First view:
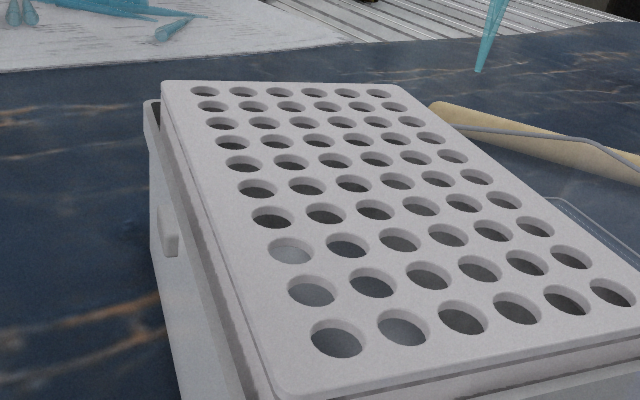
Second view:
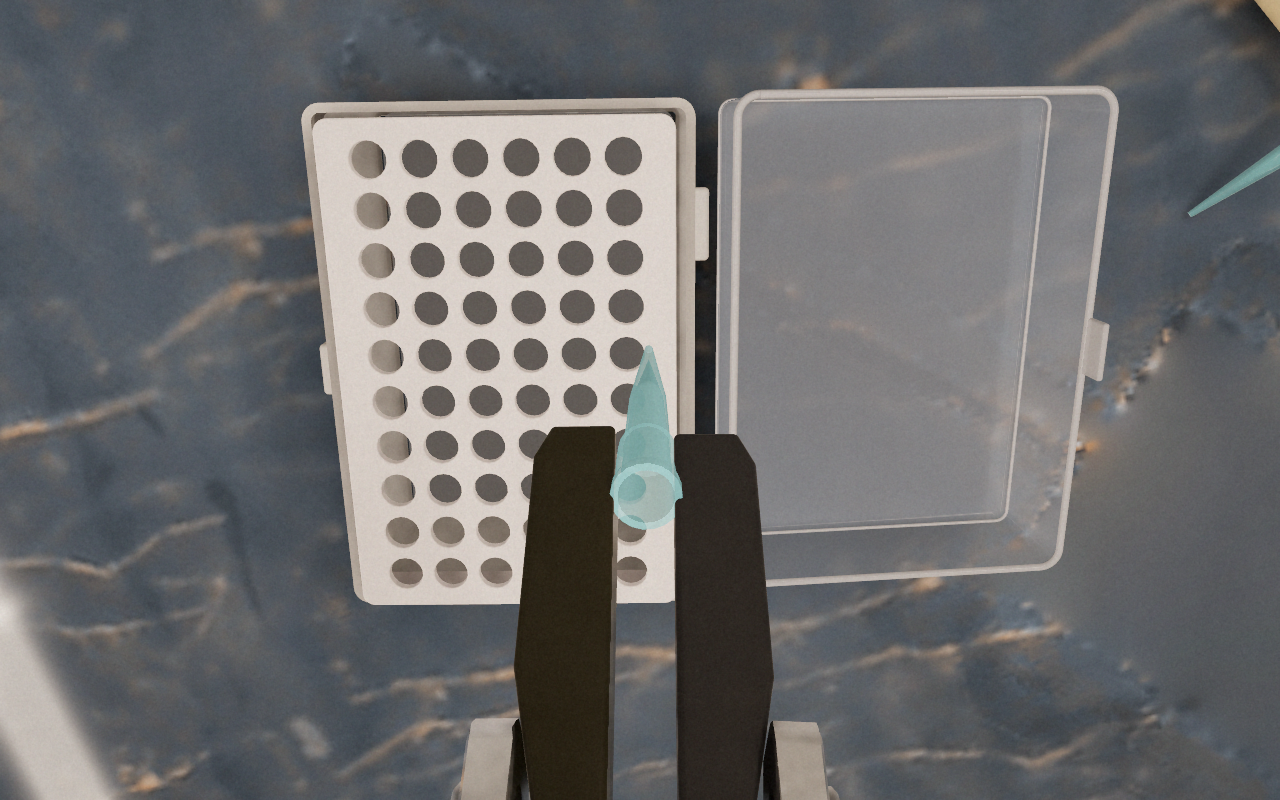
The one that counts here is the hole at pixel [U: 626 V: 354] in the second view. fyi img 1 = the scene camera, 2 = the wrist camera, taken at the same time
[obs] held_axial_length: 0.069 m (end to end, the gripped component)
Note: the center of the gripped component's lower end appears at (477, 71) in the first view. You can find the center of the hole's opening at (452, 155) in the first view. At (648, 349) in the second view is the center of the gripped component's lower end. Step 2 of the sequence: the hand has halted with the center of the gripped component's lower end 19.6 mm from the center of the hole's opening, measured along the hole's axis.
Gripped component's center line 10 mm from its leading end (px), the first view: (490, 30)
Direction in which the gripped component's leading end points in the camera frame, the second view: [0.01, -0.32, 0.95]
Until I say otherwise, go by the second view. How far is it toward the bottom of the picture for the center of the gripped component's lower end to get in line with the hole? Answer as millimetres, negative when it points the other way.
6.1
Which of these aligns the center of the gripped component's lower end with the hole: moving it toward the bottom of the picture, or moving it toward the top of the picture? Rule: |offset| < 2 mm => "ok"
Down
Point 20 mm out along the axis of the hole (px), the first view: (475, 78)
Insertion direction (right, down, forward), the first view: [-0.15, 0.86, 0.50]
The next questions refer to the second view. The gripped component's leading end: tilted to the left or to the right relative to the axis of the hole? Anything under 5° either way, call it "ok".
ok
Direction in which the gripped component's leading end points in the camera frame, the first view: [-0.15, 0.84, 0.52]
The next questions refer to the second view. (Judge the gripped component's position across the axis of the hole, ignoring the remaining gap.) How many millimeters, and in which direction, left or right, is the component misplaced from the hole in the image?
4.8 mm, right
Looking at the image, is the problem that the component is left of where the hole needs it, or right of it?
It's right of it.
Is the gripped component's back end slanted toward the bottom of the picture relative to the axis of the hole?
Yes
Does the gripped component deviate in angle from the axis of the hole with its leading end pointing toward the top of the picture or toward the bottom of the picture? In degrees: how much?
Up, 2°
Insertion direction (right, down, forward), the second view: [0.01, -0.29, 0.96]
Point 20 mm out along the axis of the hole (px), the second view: (624, 379)
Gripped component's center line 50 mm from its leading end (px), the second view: (647, 440)
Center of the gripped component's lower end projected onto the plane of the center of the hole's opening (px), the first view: (455, 144)
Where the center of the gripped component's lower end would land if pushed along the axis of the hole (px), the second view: (648, 327)
